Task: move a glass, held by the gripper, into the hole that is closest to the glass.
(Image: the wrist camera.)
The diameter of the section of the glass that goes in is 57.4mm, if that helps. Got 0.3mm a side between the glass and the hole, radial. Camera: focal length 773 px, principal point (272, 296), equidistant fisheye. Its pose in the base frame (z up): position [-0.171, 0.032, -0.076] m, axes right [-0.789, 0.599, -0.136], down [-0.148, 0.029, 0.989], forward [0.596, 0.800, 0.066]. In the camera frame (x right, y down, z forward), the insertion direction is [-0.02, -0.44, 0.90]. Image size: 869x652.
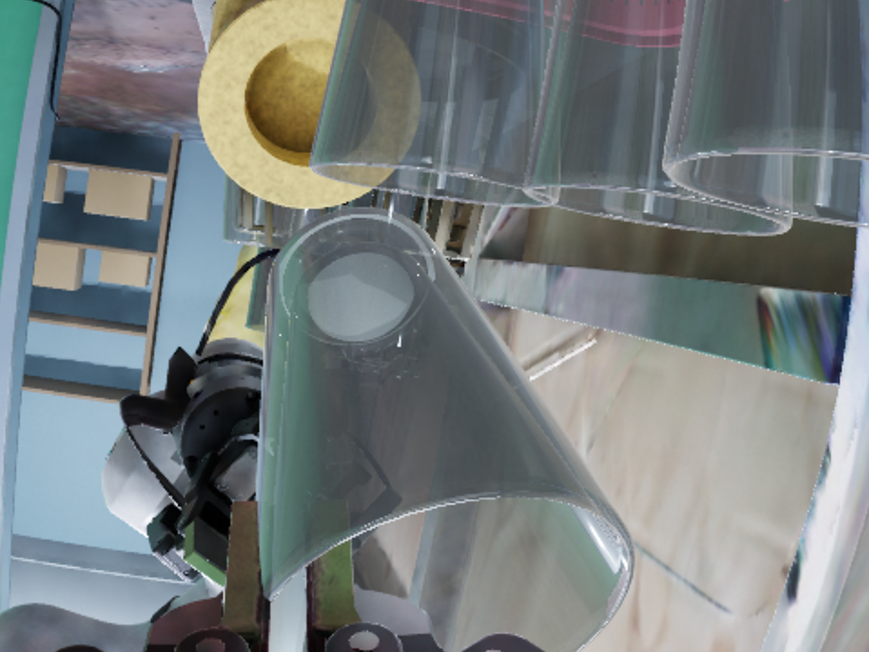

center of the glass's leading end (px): (355, 284)
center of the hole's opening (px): (310, 103)
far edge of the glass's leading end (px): (375, 351)
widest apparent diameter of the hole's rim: 133 px
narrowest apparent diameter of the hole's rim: 128 px
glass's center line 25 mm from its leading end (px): (369, 331)
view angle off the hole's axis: 12.6°
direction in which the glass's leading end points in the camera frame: [-0.06, -0.53, 0.84]
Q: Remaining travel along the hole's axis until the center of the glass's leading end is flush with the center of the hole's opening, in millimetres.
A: Can't tell exactly when looking along the axis: roughly 109 to 144 mm. A look from the side would help.
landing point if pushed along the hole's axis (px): (322, 167)
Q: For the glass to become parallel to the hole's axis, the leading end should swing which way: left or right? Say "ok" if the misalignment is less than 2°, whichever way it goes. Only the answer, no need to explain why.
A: ok
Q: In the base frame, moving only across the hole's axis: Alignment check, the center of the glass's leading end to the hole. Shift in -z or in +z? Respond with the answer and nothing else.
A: -z
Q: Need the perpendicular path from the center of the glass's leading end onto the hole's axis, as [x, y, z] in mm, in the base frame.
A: [0.7, -14.8, -26.1]
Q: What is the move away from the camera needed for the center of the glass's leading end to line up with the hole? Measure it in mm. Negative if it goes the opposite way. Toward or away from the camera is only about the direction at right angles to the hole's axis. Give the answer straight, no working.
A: -29.8
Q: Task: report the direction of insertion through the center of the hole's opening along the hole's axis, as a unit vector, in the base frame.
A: [0.62, 0.69, -0.37]
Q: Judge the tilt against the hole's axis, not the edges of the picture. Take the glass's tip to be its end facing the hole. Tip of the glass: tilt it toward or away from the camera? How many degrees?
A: Away, 6.5°
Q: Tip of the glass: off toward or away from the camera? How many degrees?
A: Toward, 6.5°
